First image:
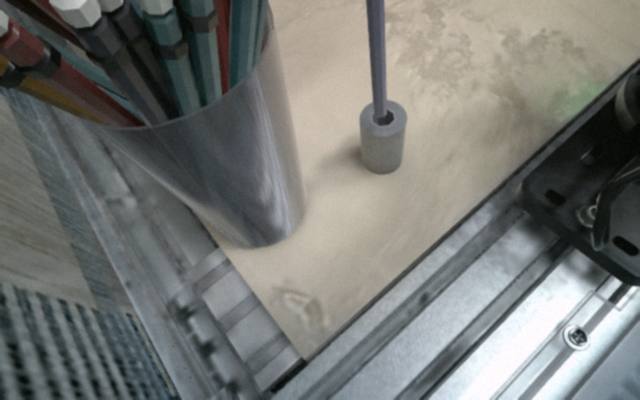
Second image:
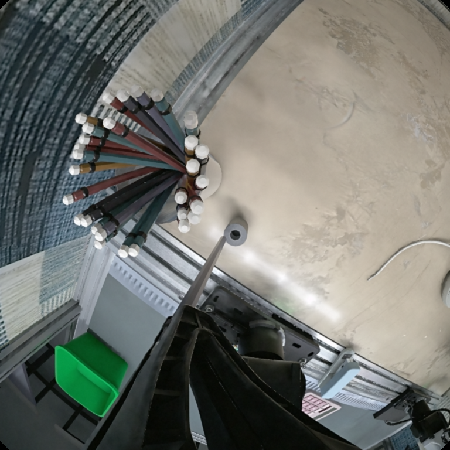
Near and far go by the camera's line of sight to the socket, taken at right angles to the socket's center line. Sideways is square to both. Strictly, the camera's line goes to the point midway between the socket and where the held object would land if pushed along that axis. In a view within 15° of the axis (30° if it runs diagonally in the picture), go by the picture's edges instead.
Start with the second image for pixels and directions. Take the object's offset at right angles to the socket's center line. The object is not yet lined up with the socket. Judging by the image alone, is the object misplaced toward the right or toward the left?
Toward the left
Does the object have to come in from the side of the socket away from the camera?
Yes
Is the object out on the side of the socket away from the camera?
Yes
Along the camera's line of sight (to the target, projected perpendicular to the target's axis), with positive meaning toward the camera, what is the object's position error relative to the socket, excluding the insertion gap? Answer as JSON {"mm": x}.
{"mm": -5}
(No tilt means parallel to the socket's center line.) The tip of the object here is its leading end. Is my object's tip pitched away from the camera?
Yes.
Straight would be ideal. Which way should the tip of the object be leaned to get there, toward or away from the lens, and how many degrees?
Toward the lens, 4°
